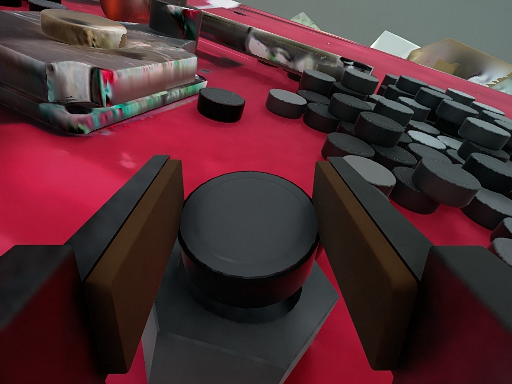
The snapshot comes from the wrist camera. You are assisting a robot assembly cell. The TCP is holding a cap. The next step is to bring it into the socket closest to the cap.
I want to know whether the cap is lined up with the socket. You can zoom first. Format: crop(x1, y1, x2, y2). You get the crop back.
crop(90, 124, 350, 384)
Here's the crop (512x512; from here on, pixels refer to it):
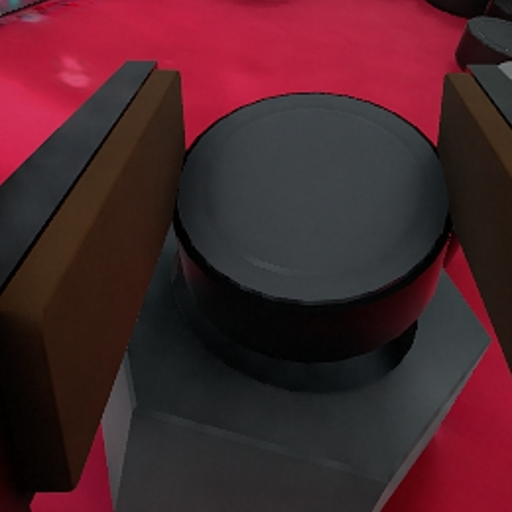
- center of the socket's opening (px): [299, 281]
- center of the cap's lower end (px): [312, 249]
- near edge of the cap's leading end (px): [279, 366]
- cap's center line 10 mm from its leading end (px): [313, 202]
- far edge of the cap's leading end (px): [337, 160]
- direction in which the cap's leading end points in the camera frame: [-0.03, 0.71, 0.70]
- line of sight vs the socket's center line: 45 deg
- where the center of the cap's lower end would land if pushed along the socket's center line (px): [301, 280]
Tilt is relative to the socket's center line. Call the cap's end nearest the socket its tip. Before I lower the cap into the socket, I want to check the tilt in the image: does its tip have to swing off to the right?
No
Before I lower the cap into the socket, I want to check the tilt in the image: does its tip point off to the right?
Yes
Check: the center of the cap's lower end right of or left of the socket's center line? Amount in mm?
right, 0.3 mm
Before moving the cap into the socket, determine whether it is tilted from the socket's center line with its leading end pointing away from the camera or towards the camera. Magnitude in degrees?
away, 14 deg
